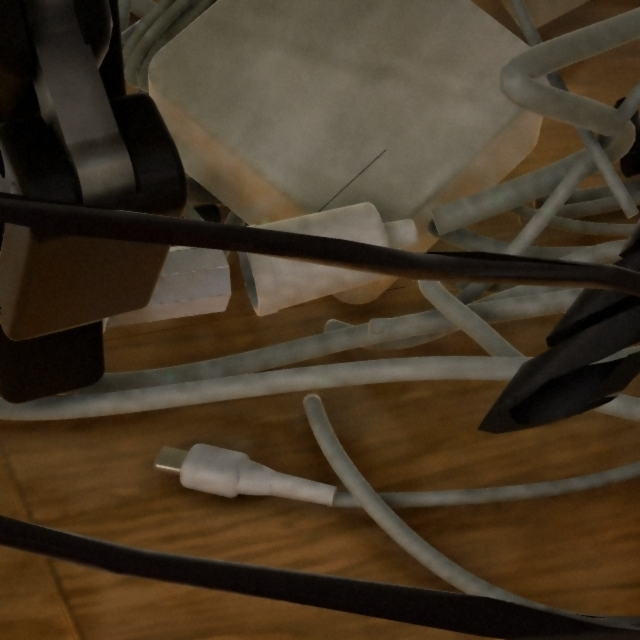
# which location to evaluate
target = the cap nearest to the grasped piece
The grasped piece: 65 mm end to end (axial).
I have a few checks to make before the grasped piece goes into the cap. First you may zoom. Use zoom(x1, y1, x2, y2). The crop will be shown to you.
zoom(120, 180, 310, 370)
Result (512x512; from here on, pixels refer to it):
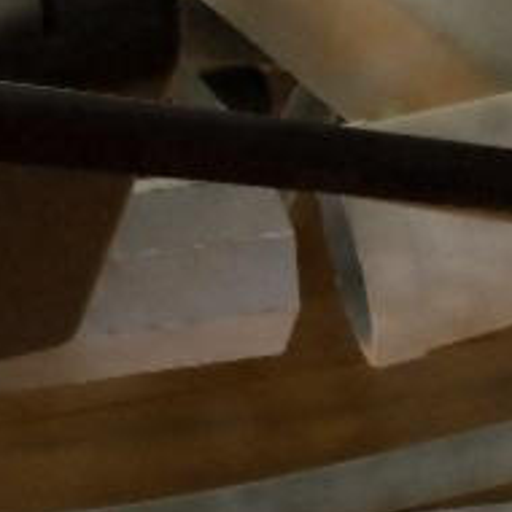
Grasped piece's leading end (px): (262, 259)
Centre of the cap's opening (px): (343, 250)
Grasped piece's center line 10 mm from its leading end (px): (142, 276)
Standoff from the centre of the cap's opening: 0.79 cm
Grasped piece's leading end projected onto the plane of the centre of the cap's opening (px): (360, 235)
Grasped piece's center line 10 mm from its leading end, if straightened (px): (137, 291)
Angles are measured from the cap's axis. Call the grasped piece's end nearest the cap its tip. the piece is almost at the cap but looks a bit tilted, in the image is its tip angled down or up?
its tip is angled down.
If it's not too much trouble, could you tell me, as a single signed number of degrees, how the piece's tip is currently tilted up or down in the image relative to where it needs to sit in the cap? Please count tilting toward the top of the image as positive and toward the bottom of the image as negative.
-6°
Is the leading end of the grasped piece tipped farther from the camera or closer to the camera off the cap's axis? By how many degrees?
Farther, 15°
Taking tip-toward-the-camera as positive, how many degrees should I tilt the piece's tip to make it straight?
15 degrees
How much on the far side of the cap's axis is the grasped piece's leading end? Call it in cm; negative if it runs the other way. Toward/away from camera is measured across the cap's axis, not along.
-1.24
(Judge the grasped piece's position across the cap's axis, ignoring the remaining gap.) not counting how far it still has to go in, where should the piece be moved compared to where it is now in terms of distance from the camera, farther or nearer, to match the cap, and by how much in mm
farther, 12.4 mm
